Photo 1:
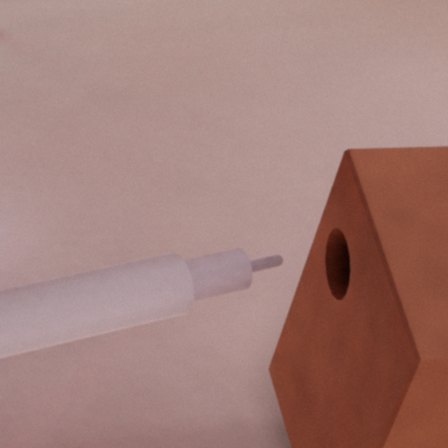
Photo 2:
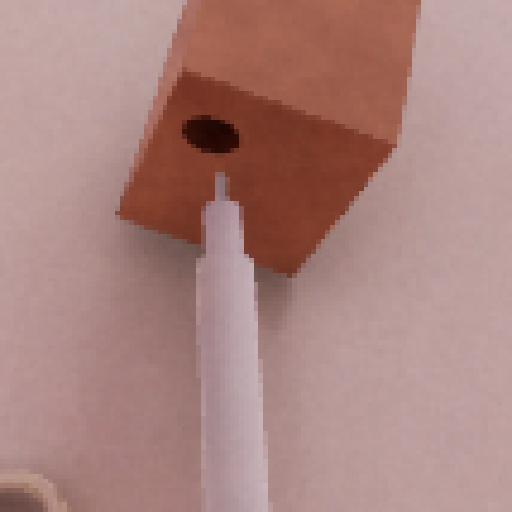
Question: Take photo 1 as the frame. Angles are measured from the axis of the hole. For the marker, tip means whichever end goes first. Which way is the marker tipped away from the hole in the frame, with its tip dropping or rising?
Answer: rising

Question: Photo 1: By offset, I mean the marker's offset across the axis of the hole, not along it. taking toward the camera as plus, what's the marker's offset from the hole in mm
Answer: +4.9 mm

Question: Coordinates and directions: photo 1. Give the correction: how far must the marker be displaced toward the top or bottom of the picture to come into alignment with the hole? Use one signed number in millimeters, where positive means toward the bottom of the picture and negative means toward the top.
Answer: +1.0 mm

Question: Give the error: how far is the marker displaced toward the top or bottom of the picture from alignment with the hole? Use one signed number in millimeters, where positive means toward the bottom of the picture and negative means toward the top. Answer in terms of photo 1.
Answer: -1.0 mm

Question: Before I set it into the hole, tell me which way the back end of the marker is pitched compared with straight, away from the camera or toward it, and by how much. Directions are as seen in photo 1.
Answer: Toward the camera by 12°

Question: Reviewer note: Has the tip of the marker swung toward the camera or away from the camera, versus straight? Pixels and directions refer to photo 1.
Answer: The tip has swung 12° away from the camera.
